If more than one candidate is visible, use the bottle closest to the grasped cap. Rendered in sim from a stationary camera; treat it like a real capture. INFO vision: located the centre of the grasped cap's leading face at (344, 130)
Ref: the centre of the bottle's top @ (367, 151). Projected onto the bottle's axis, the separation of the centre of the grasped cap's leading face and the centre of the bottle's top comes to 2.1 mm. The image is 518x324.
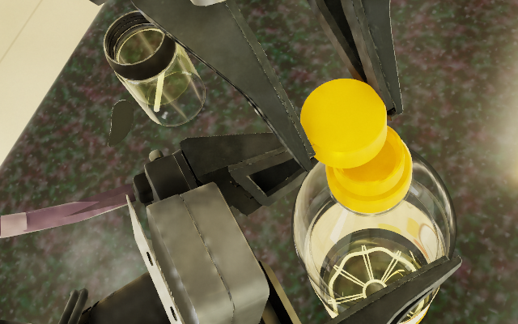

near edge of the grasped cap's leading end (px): (348, 168)
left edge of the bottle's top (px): (331, 155)
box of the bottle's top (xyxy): [331, 119, 404, 185]
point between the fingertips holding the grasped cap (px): (348, 135)
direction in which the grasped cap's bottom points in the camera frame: [0.20, 0.39, 0.90]
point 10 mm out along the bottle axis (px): (366, 139)
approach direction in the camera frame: [0.20, 0.38, 0.90]
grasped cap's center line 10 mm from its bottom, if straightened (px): (343, 117)
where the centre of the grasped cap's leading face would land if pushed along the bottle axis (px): (345, 133)
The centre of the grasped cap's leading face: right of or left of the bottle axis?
left
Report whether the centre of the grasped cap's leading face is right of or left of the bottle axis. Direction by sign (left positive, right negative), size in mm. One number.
7
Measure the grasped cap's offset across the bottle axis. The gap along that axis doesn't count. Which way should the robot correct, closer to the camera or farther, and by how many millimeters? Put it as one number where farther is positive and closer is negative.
-8 mm
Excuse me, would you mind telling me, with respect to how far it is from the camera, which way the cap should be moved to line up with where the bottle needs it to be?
Nearer the camera
